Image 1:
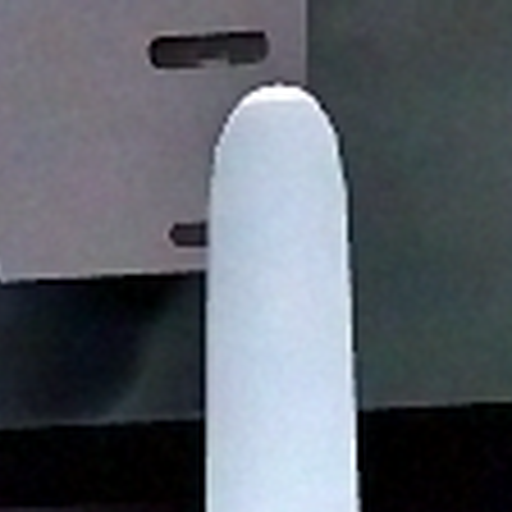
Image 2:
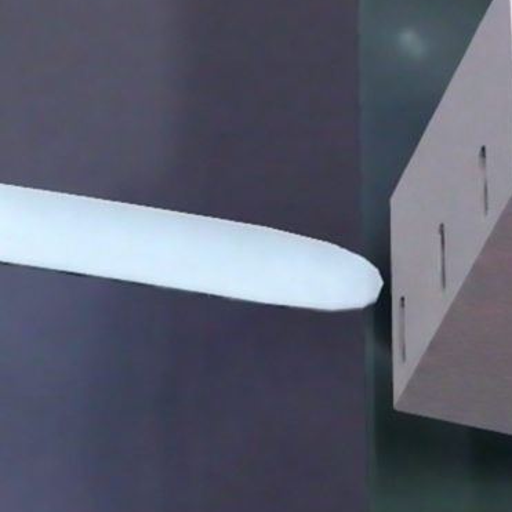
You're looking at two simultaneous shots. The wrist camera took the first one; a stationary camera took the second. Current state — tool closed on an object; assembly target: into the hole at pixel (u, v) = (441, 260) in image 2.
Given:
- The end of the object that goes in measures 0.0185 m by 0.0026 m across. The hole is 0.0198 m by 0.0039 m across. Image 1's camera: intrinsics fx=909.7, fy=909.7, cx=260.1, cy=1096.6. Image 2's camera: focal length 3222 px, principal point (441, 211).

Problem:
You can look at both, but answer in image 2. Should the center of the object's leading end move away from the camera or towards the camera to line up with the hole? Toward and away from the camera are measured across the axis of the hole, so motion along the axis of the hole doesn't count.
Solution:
away
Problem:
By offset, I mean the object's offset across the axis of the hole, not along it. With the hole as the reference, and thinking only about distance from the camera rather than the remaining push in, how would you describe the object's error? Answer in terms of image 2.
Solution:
Closer to the camera than the target
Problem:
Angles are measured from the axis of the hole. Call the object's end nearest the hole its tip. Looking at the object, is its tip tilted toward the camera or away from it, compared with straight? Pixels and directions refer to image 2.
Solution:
toward
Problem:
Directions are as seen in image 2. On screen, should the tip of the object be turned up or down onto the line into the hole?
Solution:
down
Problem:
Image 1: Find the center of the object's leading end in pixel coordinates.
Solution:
(275, 95)
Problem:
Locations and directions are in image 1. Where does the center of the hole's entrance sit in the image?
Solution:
(209, 51)
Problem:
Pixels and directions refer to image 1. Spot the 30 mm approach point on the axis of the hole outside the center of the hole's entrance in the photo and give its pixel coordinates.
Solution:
(205, 166)
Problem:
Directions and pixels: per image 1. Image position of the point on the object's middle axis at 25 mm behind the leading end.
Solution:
(277, 211)
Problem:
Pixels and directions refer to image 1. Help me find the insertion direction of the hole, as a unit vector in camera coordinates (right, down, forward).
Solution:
[0.00, -0.95, 0.32]
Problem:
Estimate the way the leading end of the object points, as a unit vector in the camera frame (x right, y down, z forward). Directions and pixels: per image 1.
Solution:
[-0.01, -0.97, 0.25]
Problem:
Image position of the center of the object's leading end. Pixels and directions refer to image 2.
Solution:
(381, 286)
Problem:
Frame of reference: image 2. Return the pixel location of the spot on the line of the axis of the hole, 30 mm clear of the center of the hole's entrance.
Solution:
(301, 229)
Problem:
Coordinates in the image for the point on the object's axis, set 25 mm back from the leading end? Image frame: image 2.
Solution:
(260, 266)
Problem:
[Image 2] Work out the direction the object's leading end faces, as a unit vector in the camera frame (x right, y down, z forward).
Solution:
[0.96, 0.17, 0.22]
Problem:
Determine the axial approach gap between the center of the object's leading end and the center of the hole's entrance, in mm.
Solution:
13.0
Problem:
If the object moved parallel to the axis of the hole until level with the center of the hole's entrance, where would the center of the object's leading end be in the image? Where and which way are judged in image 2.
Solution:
(442, 300)
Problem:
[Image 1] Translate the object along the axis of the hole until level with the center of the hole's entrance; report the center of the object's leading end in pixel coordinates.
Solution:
(274, 47)
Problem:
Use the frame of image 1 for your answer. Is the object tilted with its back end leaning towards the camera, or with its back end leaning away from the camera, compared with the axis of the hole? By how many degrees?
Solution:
4 deg away
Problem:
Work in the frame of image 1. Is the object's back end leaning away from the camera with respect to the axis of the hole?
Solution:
yes
